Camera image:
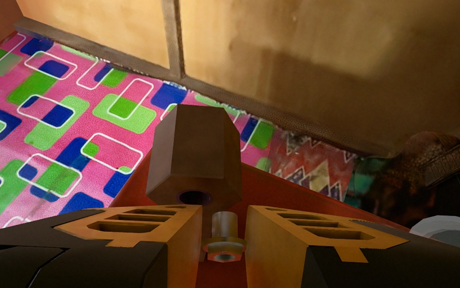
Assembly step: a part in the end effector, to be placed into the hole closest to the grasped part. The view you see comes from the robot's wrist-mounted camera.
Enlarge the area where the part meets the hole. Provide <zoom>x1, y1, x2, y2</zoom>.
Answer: <zoom>150, 148, 290, 288</zoom>
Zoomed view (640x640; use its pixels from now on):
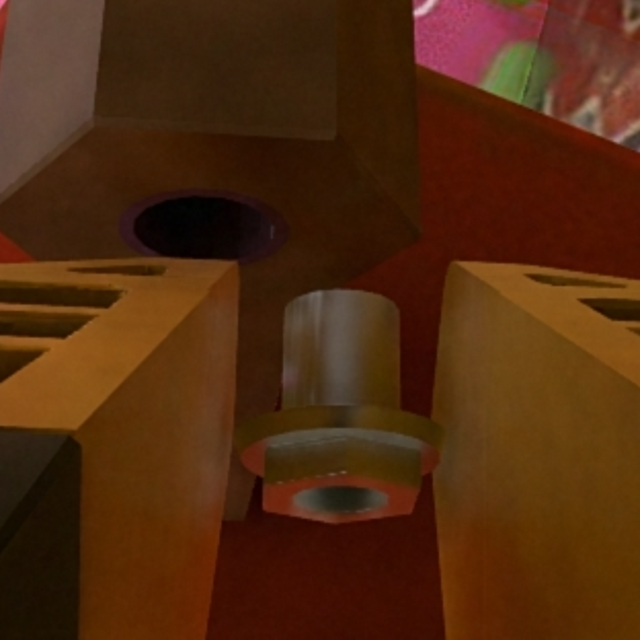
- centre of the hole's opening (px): (203, 230)
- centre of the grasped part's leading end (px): (341, 311)
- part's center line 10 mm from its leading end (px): (340, 455)
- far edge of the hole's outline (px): (205, 262)
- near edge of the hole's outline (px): (201, 196)
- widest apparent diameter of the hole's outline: 140 px
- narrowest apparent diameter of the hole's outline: 65 px
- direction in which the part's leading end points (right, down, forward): [0.00, -0.84, 0.55]
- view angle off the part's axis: 68°
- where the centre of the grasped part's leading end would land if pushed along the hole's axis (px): (341, 232)
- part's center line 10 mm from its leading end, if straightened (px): (342, 452)

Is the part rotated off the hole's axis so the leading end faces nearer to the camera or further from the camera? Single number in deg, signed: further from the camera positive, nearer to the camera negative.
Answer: -3

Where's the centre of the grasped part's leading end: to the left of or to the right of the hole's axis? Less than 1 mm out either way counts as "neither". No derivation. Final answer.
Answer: right
